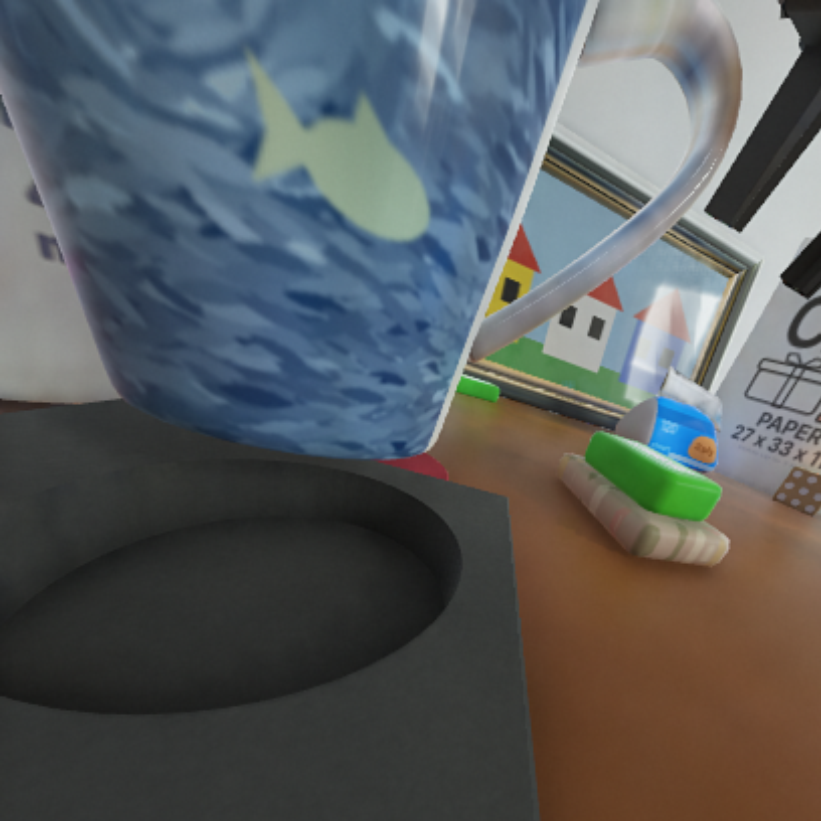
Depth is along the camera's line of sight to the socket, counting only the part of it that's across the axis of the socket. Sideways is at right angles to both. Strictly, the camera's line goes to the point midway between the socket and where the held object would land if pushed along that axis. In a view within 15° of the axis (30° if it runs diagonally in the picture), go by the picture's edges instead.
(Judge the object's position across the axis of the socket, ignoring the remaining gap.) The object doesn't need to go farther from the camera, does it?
No, it doesn't.

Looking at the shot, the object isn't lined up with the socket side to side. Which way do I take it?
Left

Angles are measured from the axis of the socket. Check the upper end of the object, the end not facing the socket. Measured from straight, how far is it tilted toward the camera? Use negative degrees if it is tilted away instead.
-4°
